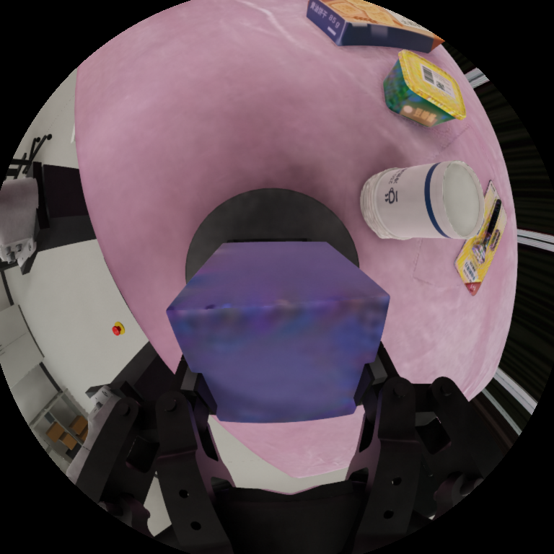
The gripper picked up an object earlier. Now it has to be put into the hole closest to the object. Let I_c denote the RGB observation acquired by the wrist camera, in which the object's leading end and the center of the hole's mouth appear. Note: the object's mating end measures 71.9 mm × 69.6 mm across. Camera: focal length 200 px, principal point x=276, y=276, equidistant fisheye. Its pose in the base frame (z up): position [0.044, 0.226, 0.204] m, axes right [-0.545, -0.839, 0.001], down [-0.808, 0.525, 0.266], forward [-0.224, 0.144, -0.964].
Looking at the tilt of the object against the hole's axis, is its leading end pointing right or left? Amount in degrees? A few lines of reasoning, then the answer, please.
Leading end at x=277, y=293
50 mm back along its center line: x=279, y=340
If it were straight, that would be at x=277, y=331
The difference has a component of 2.1 px right
At about 2.19 px/mm, that's 2.1 / 2.19 = 1.0 mm
Its rear end leans asin(1.0 / 50) = 1° that way, so its leading end points left
=> Left, 1°
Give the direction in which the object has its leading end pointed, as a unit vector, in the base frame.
[0.10, -0.05, -0.99]
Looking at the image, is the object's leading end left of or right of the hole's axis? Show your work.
Leading end at x=277, y=293, hole at x=271, y=282
Gap along the axis ≈ 34.5 mm
Pushed straight in, it lands at x=277, y=279
Its miss has a component of 5.6 px right
Scale that way ≈ 1.18 px/mm
Offset = 5.6 / 1.18 = 4.7 mm
=> Right
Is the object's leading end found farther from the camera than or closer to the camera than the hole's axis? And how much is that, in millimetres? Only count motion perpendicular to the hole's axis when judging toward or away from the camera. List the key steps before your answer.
Leading end at x=277, y=293, hole at x=271, y=282
Gap along the axis ≈ 34.5 mm
Pushed straight in, it lands at x=277, y=279
Its miss has a component of 3.8 px closer to the camera
Scale that way ≈ 1.13 px/mm
Offset = 3.8 / 1.13 = 3.4 mm
=> Closer, 3.4 mm
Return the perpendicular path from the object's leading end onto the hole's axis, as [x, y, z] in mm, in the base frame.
[0.0, 5.8, 0.0]
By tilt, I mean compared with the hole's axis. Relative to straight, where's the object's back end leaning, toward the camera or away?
It's leaning away from the camera.
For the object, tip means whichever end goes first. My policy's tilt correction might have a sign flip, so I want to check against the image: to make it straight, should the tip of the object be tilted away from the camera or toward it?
The tip should be tilted away from the camera.
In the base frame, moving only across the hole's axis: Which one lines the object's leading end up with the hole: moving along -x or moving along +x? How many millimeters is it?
0.0 mm
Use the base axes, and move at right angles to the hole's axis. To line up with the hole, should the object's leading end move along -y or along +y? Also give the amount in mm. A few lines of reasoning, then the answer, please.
Move right ≈ -4.7 mm, along [-0.58, -0.81, 0.00]
Move farther from the camera ≈ 3.4 mm, along [-0.81, 0.58, 0.00]
y: -4.7 × -0.81 + 3.4 × 0.58 = 5.8 mm
=> +y, 5.8 mm
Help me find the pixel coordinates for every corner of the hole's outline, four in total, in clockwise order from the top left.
x=226, y=239, x=314, y=238, x=311, y=320, x=233, y=321
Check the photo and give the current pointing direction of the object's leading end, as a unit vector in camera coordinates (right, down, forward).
[-0.02, -0.37, 0.93]
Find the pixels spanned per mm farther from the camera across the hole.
1.1
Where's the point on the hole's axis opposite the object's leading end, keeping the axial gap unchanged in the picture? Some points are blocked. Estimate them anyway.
x=270, y=297
